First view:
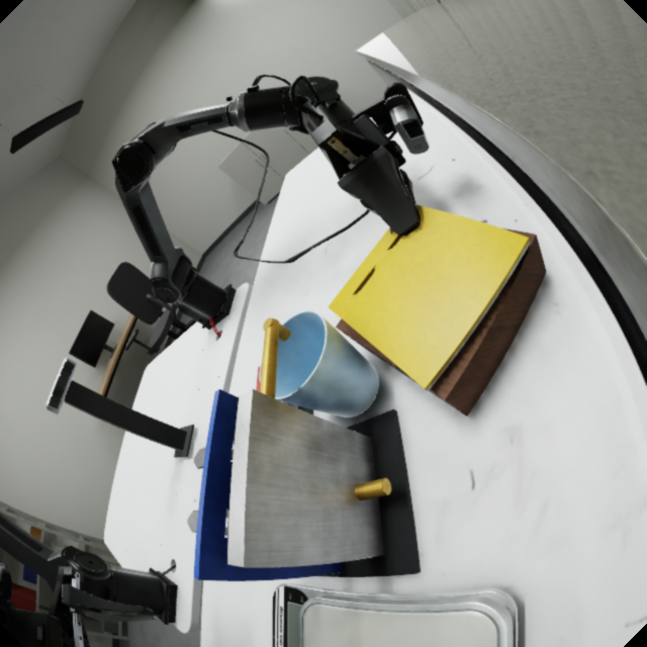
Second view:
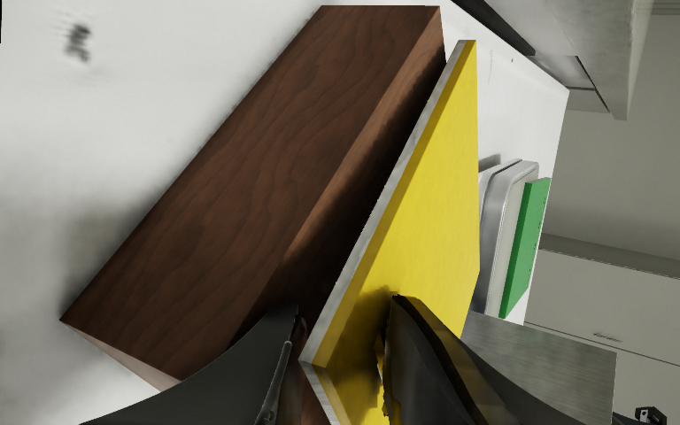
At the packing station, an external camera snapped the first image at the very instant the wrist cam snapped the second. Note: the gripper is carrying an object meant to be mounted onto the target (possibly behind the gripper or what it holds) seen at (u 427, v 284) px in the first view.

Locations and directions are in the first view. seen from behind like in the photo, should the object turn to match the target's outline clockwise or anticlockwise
anticlockwise

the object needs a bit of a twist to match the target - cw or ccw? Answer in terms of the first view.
ccw

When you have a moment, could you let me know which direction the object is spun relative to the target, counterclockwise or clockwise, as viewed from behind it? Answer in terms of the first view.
Clockwise

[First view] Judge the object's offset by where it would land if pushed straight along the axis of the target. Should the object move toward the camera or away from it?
away

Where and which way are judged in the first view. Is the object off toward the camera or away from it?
toward

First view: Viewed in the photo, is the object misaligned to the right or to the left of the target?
Left

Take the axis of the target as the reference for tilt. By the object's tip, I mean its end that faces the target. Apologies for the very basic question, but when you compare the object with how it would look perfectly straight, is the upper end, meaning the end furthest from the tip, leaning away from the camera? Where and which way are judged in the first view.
No
